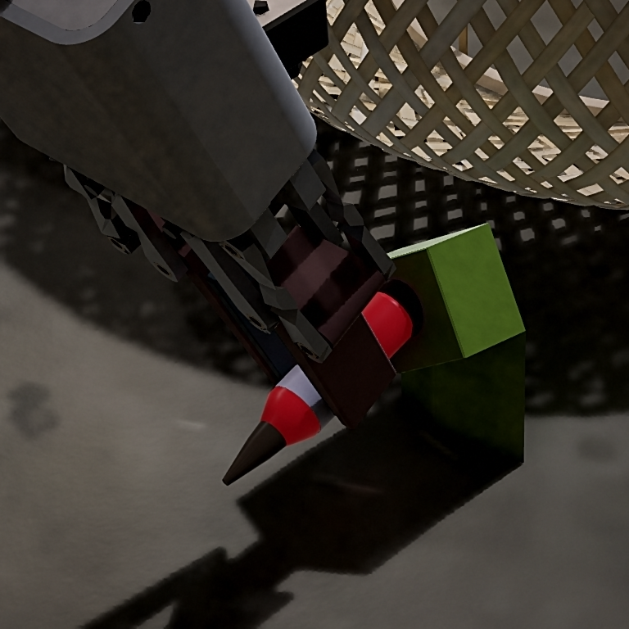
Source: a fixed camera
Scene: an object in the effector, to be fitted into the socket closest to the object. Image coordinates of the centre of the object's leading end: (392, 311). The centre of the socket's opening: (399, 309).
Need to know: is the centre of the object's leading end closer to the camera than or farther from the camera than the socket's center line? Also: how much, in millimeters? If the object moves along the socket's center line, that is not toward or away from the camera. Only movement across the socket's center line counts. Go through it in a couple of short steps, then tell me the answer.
Leading end at (392, 311), socket at (399, 309)
Gap along the axis ≈ 3.4 mm
Pushed straight in, it lands at (400, 308)
Its miss has a component of 1.6 px closer to the camera
Scale that way ≈ 2.43 px/mm
Offset = 1.6 / 2.43 = 0.7 mm
Final answer: closer, 0.7 mm
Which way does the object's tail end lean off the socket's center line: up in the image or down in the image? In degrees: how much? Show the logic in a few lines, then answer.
Leading end at (392, 311)
50 mm back along its center line: (277, 429)
If it were straight, that would be at (271, 363)
The difference has a component of 63.9 px down in the image
At about 3.63 px/mm, that's 63.9 / 3.63 = 17.6 mm
Its tail end leans asin(17.6 / 50) = 21° that way, so its leading end points up in the image
Final answer: down, 21°
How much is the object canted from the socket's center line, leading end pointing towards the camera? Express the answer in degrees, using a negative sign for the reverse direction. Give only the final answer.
18
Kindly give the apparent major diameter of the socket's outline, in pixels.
64 px
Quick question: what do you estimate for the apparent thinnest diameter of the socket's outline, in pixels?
44 px
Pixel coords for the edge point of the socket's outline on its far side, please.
(378, 318)
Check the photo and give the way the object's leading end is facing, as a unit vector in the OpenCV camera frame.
[0.65, -0.65, 0.39]
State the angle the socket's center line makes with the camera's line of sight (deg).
46°
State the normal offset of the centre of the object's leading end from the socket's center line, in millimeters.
0.7 mm
